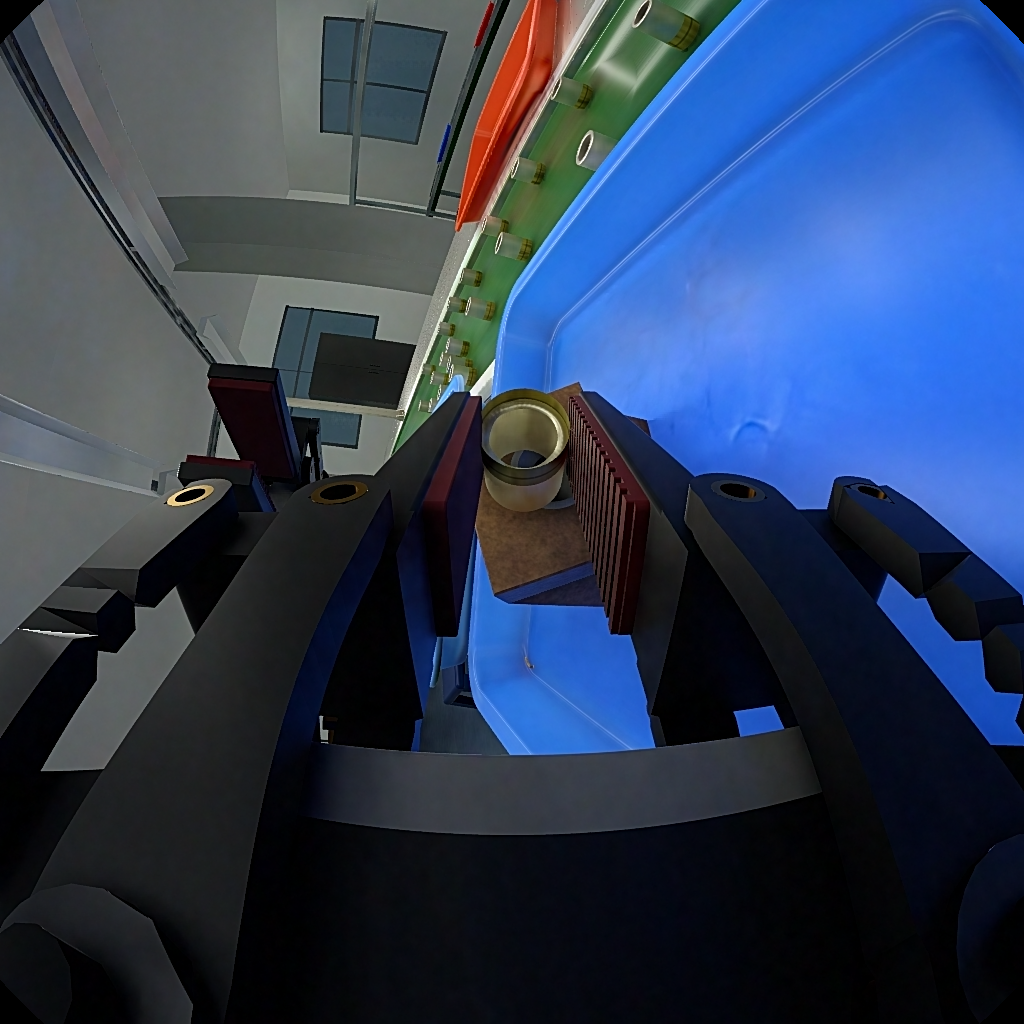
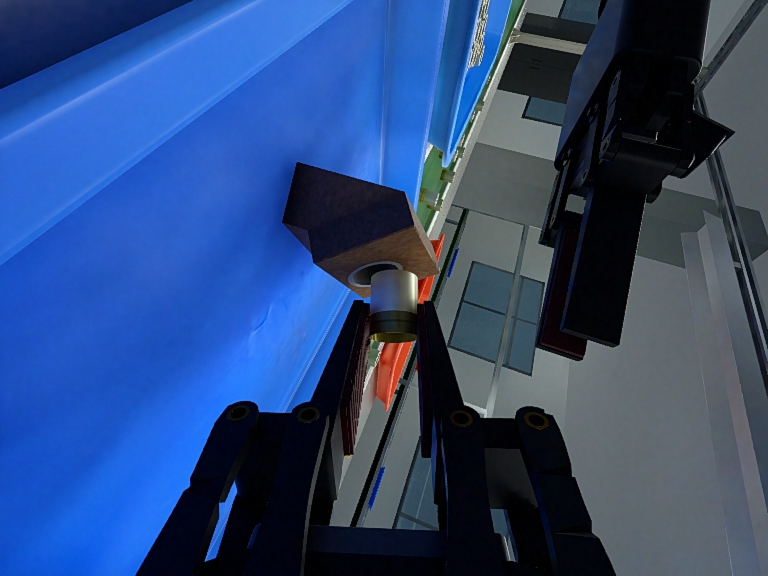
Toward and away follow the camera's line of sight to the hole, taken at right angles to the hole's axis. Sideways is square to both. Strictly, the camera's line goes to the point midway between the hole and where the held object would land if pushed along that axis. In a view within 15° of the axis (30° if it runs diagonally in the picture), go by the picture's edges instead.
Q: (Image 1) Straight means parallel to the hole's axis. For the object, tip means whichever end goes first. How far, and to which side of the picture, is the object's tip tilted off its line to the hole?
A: 12° to the left
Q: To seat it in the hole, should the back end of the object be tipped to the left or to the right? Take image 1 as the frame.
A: left
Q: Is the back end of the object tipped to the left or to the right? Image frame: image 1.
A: right
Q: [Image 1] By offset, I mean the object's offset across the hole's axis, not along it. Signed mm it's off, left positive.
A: 10 mm
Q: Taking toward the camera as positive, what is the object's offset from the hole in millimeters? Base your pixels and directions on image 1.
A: 2 mm
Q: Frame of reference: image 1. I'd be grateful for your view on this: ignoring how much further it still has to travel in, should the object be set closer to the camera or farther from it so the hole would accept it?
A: farther
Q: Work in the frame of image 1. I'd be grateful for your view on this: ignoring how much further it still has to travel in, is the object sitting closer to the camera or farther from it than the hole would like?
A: closer
